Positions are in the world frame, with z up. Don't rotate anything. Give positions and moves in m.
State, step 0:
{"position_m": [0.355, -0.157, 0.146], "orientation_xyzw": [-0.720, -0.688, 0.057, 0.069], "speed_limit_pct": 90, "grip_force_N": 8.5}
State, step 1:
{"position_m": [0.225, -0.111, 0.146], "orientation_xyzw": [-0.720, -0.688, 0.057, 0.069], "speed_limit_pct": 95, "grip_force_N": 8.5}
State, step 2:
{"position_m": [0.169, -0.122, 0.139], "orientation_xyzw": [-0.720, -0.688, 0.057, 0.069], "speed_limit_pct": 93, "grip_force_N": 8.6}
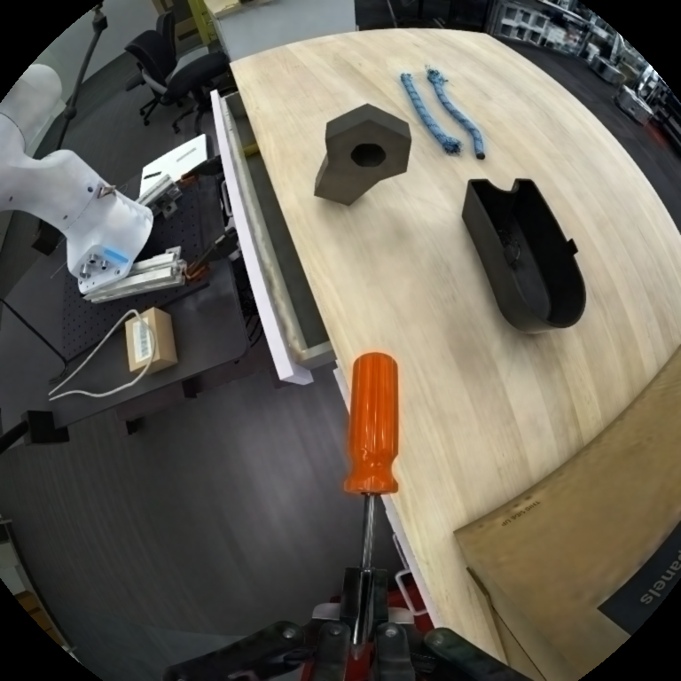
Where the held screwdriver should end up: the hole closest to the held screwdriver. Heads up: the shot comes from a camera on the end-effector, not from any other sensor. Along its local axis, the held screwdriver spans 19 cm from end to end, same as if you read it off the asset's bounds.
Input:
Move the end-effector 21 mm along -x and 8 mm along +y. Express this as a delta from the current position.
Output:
[-0.021, 0.008, 0.000]
